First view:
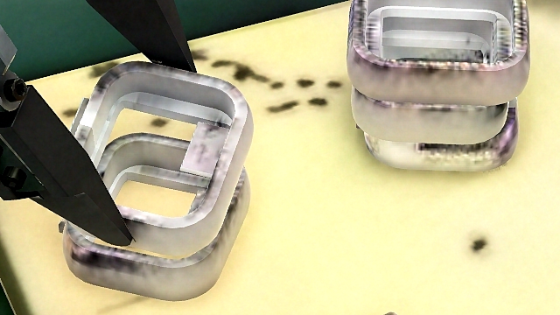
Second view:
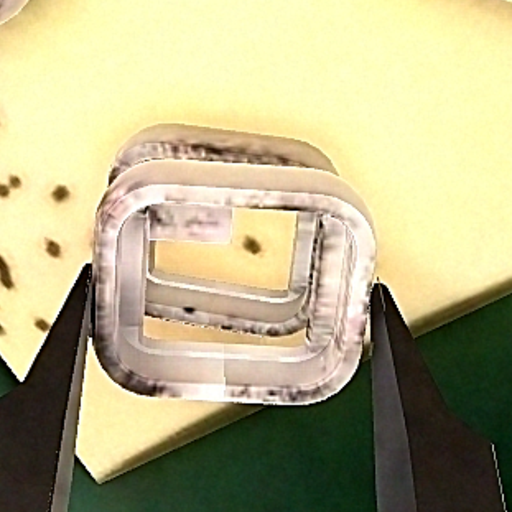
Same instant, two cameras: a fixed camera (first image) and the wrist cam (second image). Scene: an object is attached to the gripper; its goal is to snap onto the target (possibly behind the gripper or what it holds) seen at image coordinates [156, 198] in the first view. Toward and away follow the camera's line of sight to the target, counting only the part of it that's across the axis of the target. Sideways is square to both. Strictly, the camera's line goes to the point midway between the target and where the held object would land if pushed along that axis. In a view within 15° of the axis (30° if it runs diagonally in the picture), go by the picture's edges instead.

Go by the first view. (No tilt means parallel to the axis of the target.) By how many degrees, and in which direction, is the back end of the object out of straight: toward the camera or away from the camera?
13°, toward the camera
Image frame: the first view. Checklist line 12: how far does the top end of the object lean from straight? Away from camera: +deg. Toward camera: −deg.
-13°
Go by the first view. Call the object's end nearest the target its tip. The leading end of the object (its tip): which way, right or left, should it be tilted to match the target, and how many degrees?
Left, 2°
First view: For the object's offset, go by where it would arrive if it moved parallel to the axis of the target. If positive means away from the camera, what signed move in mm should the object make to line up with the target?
+6.9 mm
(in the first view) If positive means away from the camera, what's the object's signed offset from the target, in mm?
-6.9 mm
